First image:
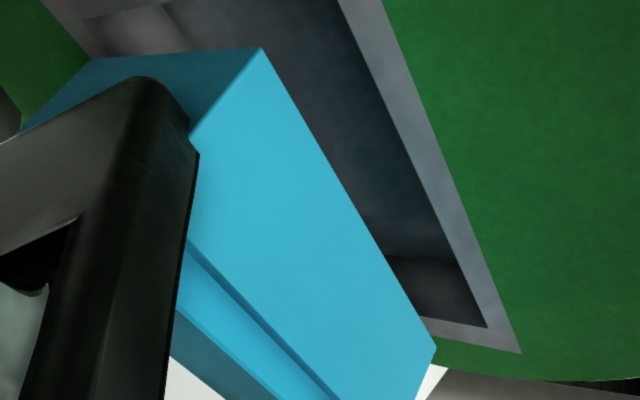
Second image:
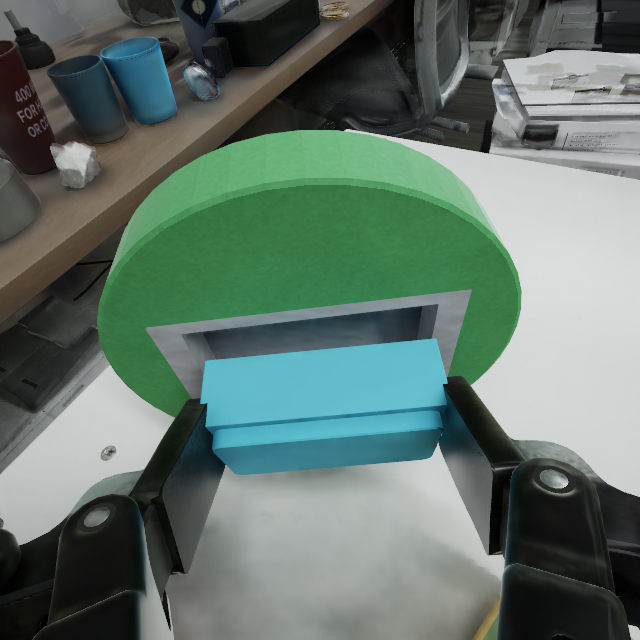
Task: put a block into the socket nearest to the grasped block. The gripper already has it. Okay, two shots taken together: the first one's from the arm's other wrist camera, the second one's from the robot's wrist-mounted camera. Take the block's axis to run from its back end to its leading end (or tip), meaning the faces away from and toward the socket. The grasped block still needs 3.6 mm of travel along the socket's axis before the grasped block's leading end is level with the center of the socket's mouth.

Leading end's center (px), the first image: [286, 221]
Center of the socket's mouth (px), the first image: [315, 197]
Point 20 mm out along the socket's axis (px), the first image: [255, 316]
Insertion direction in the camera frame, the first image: [0.39, -0.78, 0.48]
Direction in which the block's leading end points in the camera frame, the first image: [0.47, -0.76, 0.45]
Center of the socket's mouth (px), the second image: [315, 358]
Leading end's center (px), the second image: [323, 375]
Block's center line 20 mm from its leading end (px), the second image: [328, 440]
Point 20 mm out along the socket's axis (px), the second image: [321, 419]
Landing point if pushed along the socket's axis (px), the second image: [322, 366]
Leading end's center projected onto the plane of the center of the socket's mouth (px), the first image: [296, 203]
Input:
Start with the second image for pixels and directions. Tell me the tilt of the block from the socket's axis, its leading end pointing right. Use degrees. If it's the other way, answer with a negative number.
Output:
1
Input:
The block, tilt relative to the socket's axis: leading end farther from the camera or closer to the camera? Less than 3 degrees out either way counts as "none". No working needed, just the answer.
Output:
Closer
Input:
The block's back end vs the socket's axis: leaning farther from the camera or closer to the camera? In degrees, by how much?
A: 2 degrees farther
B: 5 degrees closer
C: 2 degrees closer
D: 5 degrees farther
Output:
D
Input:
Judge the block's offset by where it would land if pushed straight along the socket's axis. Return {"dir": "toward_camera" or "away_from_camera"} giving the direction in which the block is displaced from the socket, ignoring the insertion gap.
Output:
{"dir": "away_from_camera"}
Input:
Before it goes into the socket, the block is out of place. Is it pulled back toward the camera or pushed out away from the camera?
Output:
Pushed out
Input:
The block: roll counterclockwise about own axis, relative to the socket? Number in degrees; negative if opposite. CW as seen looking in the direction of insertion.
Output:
0
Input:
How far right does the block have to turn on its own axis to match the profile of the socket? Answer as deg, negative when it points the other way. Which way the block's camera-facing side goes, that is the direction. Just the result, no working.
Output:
0
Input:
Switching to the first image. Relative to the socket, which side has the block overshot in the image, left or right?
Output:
Left
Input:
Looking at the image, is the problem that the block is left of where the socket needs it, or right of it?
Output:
It's left of it.
